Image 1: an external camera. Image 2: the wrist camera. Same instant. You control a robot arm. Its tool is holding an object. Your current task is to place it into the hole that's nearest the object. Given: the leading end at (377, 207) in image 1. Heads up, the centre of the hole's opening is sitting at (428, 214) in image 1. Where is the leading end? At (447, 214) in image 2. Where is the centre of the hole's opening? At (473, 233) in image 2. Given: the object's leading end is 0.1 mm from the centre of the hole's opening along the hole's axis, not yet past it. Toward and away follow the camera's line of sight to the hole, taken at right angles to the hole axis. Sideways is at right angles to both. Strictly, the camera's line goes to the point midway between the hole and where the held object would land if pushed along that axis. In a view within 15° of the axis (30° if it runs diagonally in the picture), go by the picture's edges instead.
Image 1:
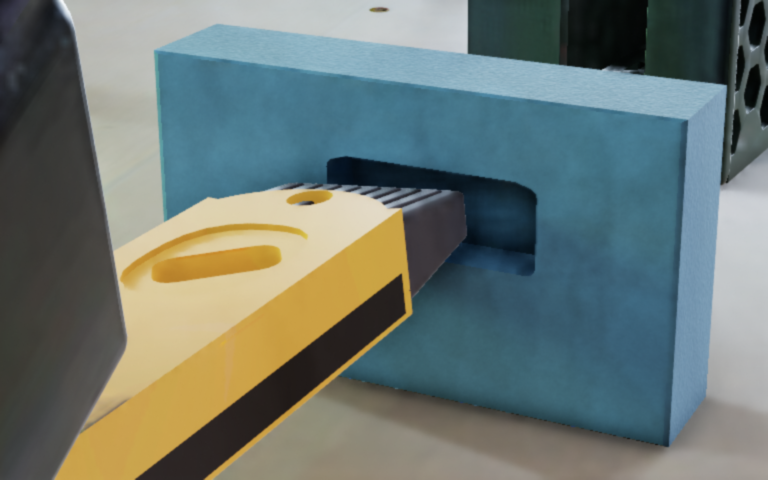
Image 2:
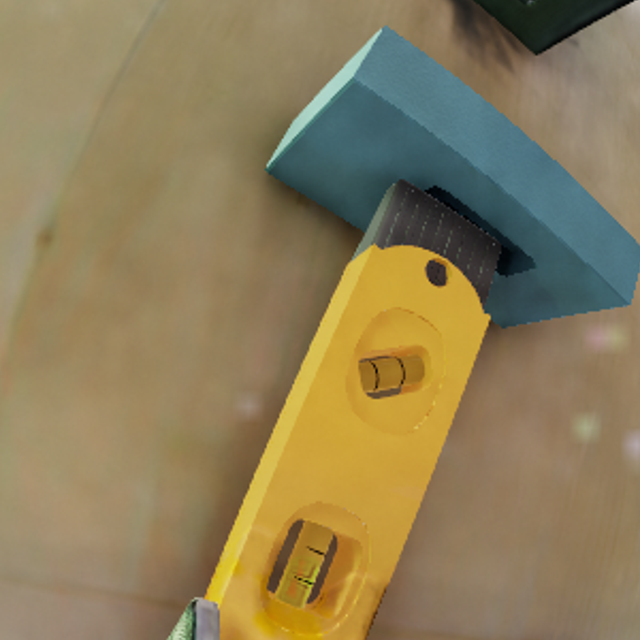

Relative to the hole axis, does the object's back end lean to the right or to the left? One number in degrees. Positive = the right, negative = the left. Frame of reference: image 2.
0
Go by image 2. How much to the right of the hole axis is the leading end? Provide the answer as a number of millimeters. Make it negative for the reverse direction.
-10
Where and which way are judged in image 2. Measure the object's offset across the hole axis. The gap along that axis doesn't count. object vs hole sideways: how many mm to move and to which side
10 mm, right
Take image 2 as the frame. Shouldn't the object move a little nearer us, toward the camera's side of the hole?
No
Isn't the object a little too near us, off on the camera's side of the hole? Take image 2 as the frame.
Yes
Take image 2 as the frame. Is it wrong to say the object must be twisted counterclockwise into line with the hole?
Yes
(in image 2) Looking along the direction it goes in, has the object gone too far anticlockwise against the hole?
Yes
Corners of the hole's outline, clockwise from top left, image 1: (326, 153), (537, 185), (534, 277), (328, 241)
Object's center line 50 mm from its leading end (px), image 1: (246, 297)
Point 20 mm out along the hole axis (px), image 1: (382, 248)
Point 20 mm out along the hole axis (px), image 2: (454, 283)
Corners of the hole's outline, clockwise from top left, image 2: (403, 203), (437, 183), (541, 266), (503, 277)
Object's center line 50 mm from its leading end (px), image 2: (391, 349)
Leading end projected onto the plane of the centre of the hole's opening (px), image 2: (447, 214)
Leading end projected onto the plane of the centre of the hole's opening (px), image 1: (377, 207)
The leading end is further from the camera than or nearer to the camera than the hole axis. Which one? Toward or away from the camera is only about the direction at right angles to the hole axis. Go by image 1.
Further
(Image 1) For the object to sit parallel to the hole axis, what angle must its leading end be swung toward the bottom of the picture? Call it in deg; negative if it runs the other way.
0
